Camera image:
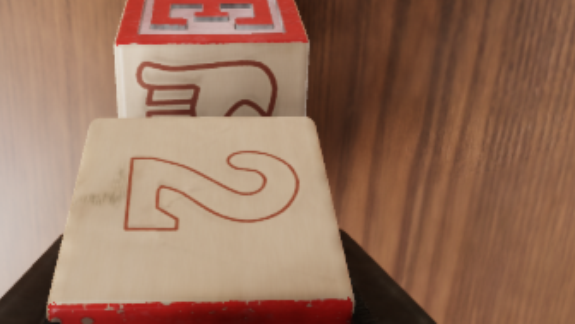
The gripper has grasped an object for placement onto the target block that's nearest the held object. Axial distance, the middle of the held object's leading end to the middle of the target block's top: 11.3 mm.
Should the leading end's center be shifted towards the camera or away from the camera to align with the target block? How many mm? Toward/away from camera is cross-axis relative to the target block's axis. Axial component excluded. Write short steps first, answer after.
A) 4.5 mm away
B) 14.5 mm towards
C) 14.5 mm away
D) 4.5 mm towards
Leading end at x=203, y=199, target block at x=212, y=131
Gap along the axis ≈ 11.3 mm
Pushed straight on, it lands at x=202, y=156
Its miss has a component of 25.1 px away from the camera
Scale that way ≈ 5.53 px/mm
Offset = 25.1 / 5.53 = 4.5 mm
Answer: D
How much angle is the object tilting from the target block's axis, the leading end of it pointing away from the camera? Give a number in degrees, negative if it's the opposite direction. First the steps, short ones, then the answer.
If it were straight, the object would be seen about 36° from end-on
It's seen about 43° from end-on
Its rear end leans 43 - 36 = 7° away from the camera, so its leading end points towards the camera
Answer: -7
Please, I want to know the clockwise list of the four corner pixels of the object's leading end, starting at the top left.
x=88, y=115, x=315, y=113, x=300, y=271, x=103, y=275
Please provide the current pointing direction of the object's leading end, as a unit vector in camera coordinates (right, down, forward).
[-0.05, -0.47, 0.88]
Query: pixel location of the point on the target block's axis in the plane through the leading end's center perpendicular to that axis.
x=214, y=172
